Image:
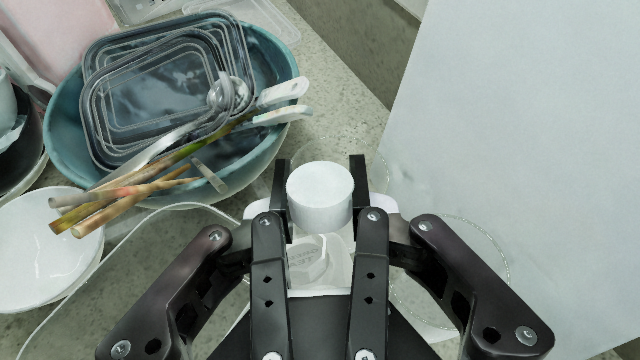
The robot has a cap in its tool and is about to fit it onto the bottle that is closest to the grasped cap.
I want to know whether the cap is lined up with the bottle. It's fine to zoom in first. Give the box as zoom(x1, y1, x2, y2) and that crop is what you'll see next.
zoom(230, 110, 410, 290)
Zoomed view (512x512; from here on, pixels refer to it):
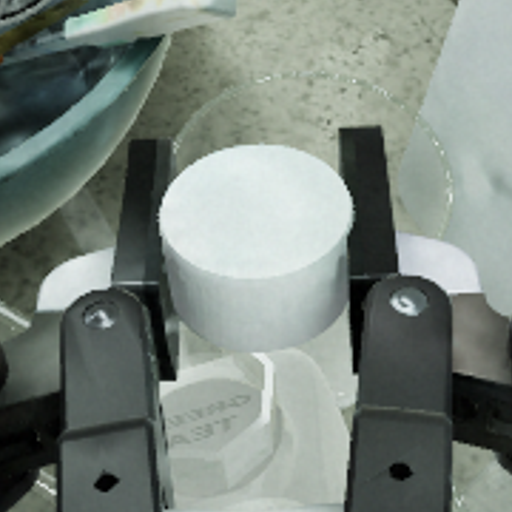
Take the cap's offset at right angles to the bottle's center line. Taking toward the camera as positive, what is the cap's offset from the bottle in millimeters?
-15.5 mm
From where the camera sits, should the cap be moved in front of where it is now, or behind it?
in front
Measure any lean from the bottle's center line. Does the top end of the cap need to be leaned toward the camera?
Yes
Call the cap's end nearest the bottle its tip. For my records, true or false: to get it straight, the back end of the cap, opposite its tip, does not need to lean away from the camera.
True
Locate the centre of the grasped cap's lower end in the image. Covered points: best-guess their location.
[260, 279]
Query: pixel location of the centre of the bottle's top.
[198, 387]
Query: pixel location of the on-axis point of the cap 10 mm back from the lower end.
[257, 237]
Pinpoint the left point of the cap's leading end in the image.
[168, 292]
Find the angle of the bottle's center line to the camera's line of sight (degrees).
25
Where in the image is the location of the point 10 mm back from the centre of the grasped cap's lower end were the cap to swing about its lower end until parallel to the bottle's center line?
[258, 247]
